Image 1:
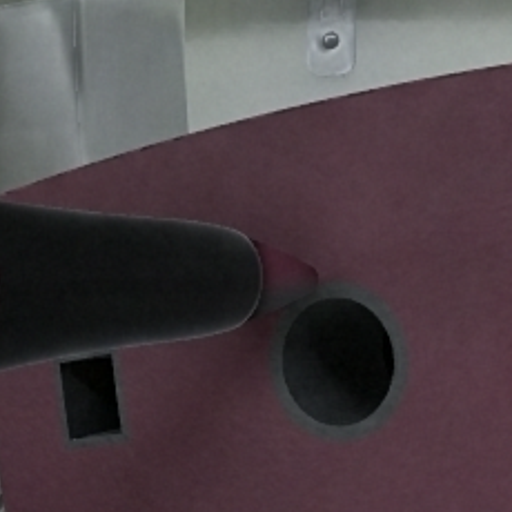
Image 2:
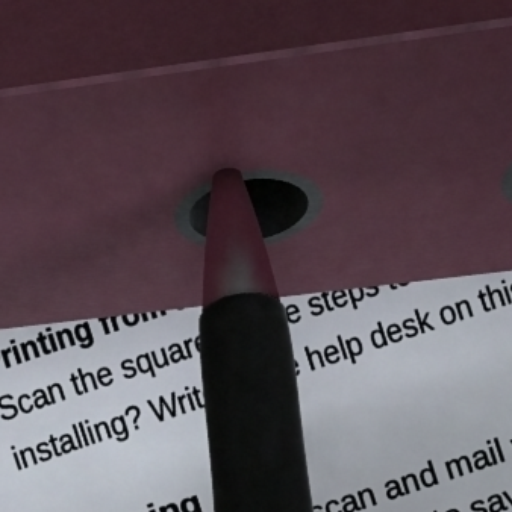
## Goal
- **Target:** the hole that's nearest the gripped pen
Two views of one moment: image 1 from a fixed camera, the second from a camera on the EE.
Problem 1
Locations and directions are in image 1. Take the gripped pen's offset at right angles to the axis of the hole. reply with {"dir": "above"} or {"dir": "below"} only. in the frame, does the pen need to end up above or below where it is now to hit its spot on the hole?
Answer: {"dir": "below"}
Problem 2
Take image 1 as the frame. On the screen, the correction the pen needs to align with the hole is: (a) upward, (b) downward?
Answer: (b) downward
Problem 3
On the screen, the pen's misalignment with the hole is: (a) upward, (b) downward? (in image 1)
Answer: (a) upward
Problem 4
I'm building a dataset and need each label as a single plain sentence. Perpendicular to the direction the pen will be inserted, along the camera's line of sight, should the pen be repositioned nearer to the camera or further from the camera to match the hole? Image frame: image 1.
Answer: It should be repositioned nearer to the camera.
